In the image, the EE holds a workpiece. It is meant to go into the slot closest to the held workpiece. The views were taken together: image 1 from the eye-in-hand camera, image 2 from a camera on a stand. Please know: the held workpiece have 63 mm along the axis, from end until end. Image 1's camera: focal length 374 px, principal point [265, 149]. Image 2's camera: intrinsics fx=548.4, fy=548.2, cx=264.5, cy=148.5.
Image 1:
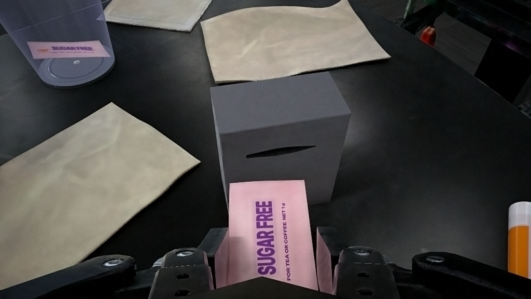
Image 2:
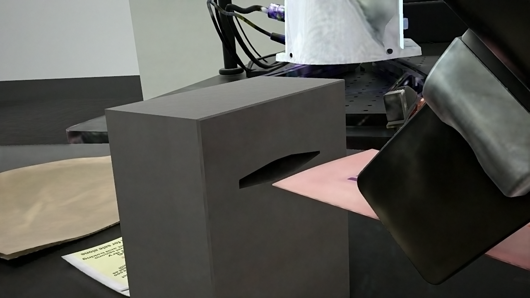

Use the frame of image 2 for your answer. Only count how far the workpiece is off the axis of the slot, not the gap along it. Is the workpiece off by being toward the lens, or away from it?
Toward the lens, 14.9 mm.

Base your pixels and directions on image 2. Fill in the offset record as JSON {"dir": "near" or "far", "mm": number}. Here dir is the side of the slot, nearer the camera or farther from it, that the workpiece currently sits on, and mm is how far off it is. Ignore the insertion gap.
{"dir": "near", "mm": 14.9}

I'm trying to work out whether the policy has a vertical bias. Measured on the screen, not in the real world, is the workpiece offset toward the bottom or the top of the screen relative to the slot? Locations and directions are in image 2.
Top

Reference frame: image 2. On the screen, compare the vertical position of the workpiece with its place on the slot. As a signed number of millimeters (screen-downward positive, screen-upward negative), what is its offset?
-2.4 mm

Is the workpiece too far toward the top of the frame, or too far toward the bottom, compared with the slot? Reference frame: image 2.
Too far toward the top

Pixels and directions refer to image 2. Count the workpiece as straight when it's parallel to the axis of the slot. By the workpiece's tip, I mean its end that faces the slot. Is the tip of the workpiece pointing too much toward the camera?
No

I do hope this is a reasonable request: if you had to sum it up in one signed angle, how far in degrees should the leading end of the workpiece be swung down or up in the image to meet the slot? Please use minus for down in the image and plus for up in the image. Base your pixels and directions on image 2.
-6.3°

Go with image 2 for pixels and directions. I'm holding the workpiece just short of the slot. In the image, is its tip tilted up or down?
Up
